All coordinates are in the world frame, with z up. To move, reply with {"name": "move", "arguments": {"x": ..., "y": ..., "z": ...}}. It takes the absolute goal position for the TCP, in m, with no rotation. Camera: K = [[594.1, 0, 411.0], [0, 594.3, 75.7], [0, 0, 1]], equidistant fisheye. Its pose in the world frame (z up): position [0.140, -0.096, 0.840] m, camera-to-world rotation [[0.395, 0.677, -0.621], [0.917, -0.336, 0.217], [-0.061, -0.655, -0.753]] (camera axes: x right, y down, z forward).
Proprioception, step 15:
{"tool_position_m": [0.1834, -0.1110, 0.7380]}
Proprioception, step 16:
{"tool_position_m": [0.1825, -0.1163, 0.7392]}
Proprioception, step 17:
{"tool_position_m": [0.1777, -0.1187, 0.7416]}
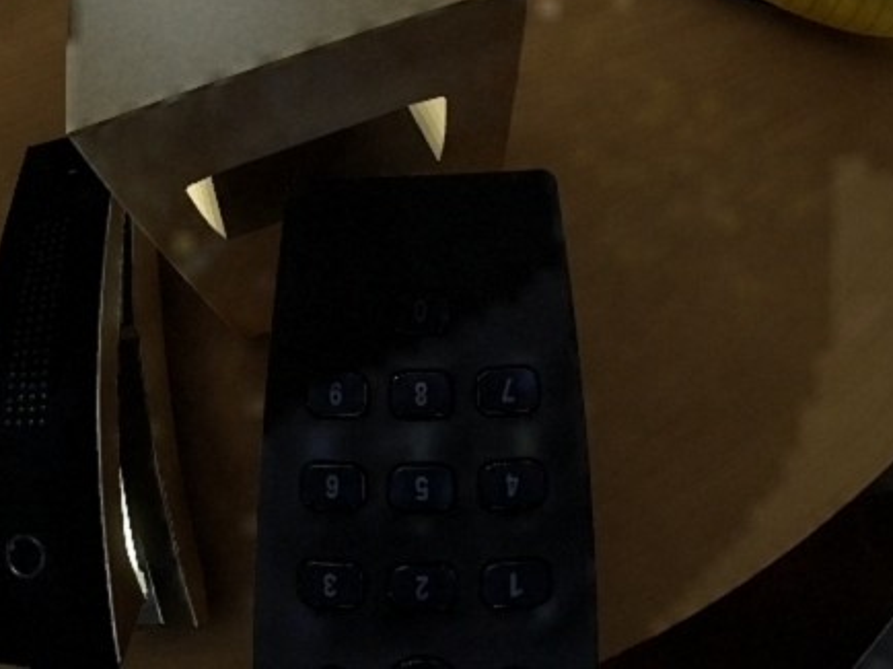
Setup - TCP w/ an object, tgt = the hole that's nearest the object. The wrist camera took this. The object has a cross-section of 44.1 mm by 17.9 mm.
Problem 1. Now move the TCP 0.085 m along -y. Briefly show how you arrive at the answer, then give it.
Now at [0.1777, -0.1187, 0.7416]
Move by [0.0000, -0.0850, 0.0000]
x: 0.1777 + 0.0000 = 0.1777
y: -0.1187 - 0.0850 = -0.2037
z: 0.7416 + 0.0000 = 0.7416
=> {"name": "move", "arguments": {"x": 0.1777, "y": -0.2037, "z": 0.7416}}

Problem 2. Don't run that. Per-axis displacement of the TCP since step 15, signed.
[-0.0057, -0.0077, 0.0036]
